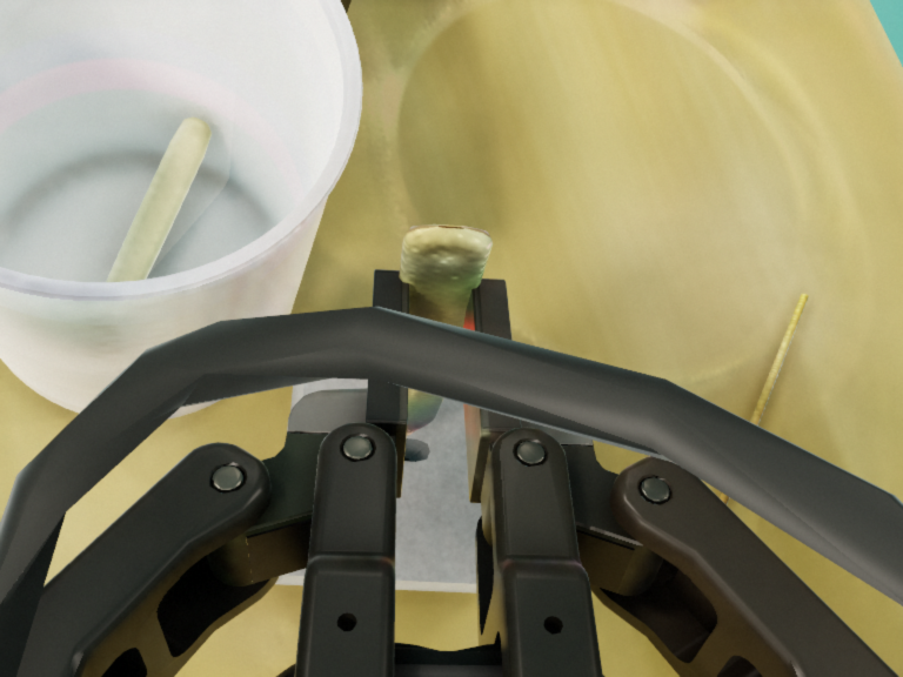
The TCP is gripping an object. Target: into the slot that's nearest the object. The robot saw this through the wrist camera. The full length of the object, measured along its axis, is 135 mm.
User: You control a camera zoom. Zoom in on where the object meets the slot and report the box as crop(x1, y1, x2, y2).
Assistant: crop(350, 380, 480, 510)
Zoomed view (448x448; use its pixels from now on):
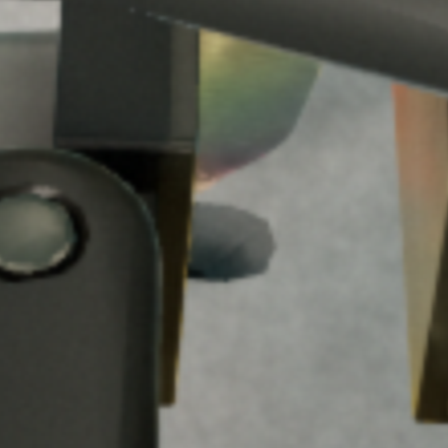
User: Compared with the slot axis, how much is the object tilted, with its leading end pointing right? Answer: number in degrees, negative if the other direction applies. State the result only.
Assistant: 8.9
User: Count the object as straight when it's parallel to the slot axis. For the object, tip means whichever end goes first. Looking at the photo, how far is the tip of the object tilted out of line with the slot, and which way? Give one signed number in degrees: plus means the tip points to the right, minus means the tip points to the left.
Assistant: 8.9°
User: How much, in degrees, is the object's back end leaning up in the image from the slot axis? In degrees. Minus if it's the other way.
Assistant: 2.5
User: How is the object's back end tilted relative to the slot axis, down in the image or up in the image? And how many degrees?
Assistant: up, 2.5 degrees
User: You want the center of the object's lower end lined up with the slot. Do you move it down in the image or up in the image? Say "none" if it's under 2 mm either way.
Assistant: down
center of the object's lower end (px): (195, 191)
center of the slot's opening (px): (178, 239)
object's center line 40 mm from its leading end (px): (226, 59)
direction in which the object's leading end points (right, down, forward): [-0.11, 0.36, 0.93]
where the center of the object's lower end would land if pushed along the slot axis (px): (185, 201)
